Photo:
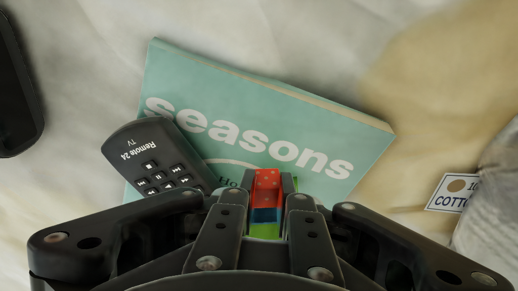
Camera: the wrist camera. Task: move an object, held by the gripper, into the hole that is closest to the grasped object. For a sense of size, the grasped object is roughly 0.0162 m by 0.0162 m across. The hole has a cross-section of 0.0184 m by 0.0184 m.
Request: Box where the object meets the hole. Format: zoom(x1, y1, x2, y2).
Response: zoom(200, 160, 300, 260)
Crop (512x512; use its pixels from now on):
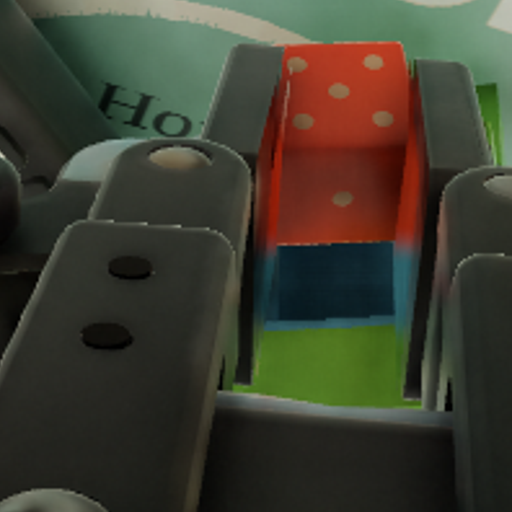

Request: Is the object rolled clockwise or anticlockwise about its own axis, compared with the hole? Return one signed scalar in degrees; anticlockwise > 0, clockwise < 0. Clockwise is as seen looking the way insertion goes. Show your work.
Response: Across its leading end, its midline runs from (260, 193) to (401, 188)
Matched to the hole, that would run from (260, 187) to (401, 194)
So it's rolled about 7° anticlockwise
=> 7

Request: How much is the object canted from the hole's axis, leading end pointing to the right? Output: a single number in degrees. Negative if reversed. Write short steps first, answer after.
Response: Leading end at (331, 191)
10 mm back along its center line: (336, 130)
If it were straight, that would be at (316, 148)
The difference has a component of 24.7 px to the right
At about 9.21 px/mm, that's 24.7 / 9.21 = 2.7 mm
Its rear end leans asin(2.7 / 10) = 16° that way, so its leading end points to the left
=> -16

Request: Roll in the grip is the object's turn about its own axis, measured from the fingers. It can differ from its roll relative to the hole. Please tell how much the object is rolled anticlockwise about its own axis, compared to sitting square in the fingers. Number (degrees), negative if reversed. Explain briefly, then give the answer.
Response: Across its leading end, its midline runs from (260, 193) to (401, 188)
Square in the fingers, that would run from (261, 185) to (401, 197)
So it's rolled about 9° anticlockwise
=> 9

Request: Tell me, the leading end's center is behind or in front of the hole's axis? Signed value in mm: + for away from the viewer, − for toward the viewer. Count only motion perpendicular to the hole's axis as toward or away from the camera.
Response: 2.7

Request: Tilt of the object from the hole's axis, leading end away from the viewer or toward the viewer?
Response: Toward

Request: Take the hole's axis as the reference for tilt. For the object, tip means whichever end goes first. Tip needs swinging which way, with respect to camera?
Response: Away from the camera.
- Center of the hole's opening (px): (341, 243)
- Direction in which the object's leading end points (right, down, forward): [-0.04, 0.77, 0.63]
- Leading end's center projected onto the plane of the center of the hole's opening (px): (341, 220)
